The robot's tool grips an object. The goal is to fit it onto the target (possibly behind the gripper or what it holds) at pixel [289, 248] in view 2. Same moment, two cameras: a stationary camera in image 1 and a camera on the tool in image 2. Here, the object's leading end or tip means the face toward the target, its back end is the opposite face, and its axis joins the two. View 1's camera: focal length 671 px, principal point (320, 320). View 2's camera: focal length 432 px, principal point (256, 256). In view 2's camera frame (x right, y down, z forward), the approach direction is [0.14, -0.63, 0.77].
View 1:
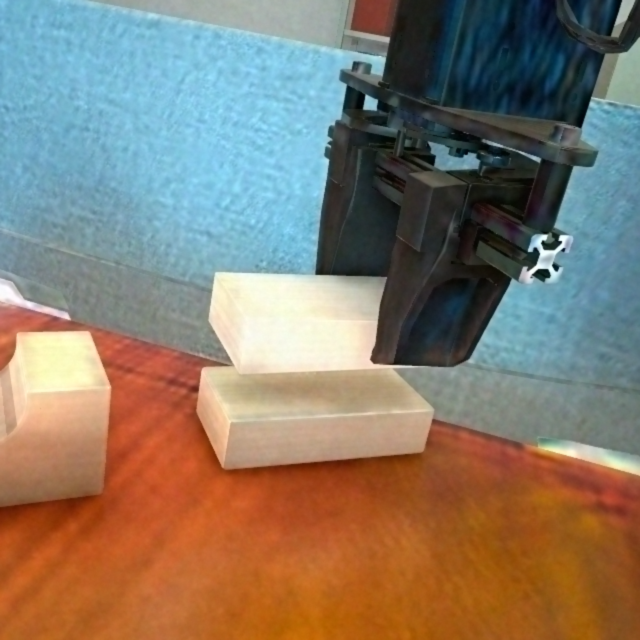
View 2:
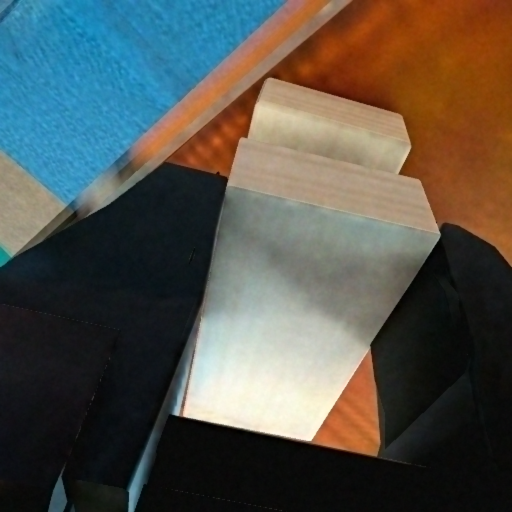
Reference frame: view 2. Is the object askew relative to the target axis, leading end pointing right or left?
Left
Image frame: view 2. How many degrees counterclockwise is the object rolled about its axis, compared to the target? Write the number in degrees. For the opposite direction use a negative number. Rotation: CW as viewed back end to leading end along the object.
+1
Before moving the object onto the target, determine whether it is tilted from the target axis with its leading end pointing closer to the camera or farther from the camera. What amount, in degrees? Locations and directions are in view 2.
Closer, 1 degree
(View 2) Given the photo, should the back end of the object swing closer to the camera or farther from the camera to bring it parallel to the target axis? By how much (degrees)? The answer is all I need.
Closer, 1 degree
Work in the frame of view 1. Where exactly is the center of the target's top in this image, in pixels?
(319, 387)
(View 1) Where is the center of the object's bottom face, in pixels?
(328, 343)
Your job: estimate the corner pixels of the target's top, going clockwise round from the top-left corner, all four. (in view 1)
(199, 365), (387, 361), (438, 410), (229, 421)
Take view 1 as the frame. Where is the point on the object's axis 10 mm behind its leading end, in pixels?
(335, 311)
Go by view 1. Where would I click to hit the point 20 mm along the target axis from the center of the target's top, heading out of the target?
(332, 323)
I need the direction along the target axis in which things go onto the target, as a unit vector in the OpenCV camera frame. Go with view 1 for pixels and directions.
[-0.18, 0.92, 0.35]
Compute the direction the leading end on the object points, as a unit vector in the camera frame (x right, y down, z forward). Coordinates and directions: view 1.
[-0.19, 0.89, 0.40]
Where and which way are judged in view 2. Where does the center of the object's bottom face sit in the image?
(283, 290)
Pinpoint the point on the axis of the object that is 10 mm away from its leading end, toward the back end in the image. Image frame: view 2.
(281, 328)
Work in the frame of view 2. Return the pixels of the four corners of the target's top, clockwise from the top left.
(254, 98), (416, 143), (313, 347), (205, 319)
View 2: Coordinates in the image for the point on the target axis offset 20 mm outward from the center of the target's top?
(281, 313)
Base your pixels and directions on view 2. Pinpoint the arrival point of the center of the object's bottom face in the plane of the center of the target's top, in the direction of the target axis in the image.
(289, 248)
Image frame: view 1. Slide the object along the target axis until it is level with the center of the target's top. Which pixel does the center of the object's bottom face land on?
(319, 387)
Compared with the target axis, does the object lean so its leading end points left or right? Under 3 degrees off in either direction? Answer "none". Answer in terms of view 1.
none
